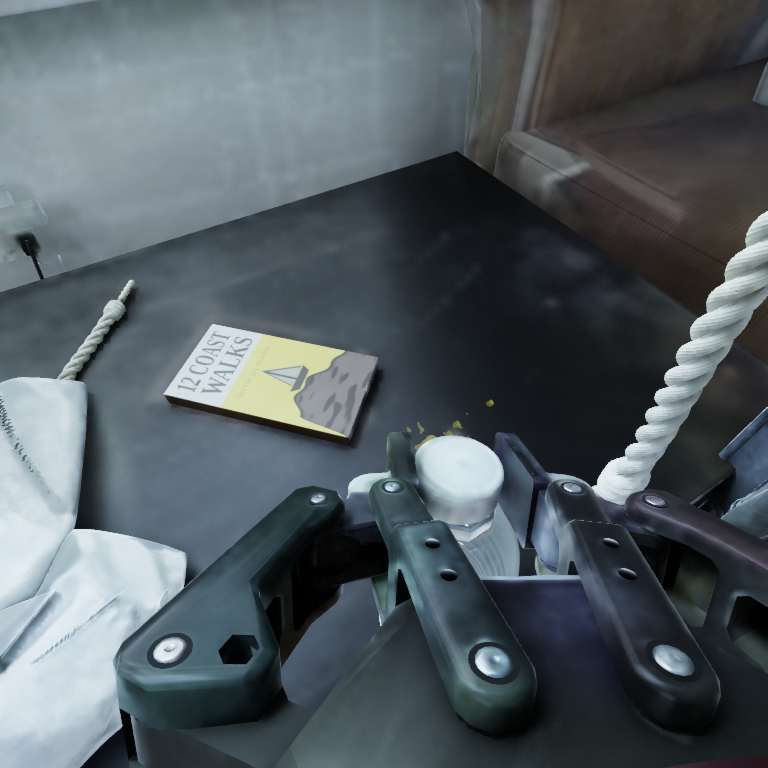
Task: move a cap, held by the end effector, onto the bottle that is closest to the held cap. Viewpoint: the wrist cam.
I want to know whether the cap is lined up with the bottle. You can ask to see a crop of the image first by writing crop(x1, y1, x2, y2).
crop(390, 420, 550, 580)
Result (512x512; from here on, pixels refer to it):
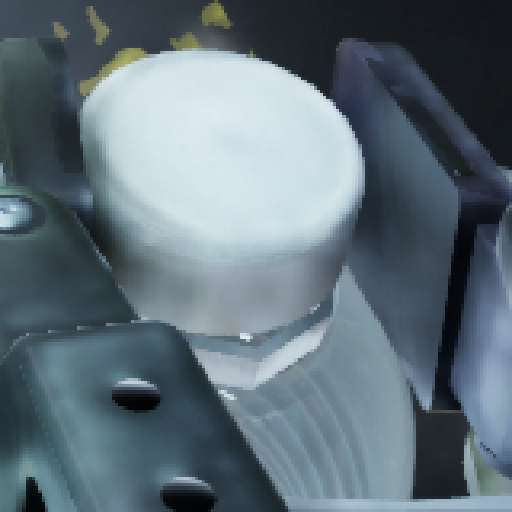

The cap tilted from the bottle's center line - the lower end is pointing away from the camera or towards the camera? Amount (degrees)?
towards, 15°

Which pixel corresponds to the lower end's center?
(204, 221)

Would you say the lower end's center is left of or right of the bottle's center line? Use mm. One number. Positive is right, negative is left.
-3

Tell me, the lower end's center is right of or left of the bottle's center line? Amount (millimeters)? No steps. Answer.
left, 3 mm

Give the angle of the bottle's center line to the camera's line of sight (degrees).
26°

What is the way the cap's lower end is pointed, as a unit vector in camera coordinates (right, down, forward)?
[-0.03, 0.81, 0.59]

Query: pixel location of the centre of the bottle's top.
(228, 250)

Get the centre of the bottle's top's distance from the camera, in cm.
17.0 cm

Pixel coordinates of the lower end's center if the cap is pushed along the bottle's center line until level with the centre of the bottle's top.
(200, 238)

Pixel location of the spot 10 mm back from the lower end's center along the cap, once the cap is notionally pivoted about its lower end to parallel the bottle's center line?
(215, 176)

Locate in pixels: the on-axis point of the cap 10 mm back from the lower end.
(216, 154)
